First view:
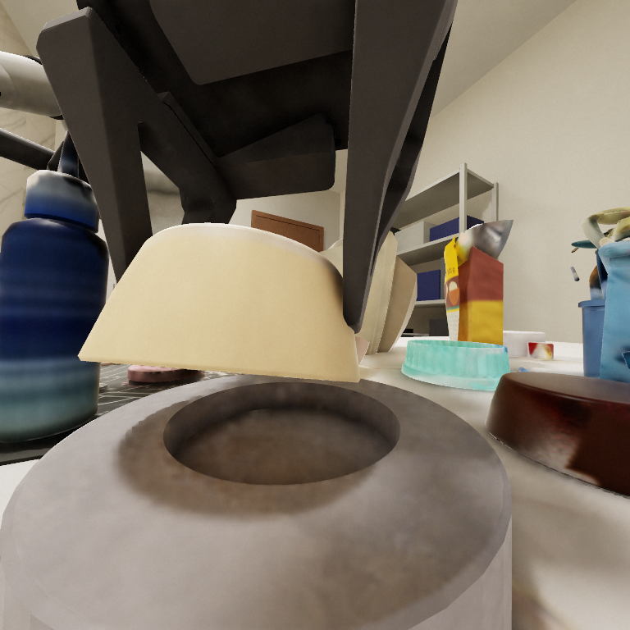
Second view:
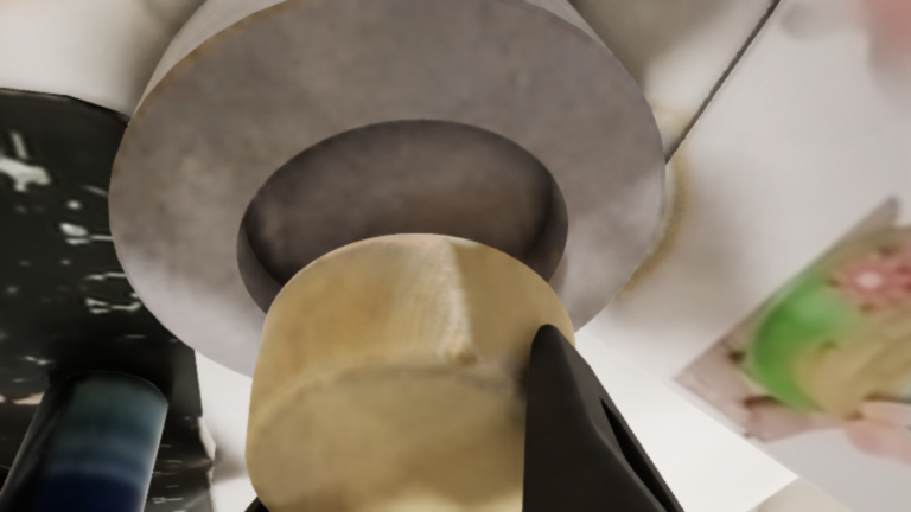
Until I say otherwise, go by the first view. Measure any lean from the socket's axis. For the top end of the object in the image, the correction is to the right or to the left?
left

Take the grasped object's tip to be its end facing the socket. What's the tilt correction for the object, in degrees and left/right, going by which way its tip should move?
5.9° right

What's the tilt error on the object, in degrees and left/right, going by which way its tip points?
5.9° left

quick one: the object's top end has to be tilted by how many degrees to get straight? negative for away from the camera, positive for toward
+13.5°

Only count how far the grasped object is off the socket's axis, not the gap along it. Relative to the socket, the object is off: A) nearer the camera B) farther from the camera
A

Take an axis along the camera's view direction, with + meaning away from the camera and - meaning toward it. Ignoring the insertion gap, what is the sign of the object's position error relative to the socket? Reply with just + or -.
-

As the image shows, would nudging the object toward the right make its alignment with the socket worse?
No

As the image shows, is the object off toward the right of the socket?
No
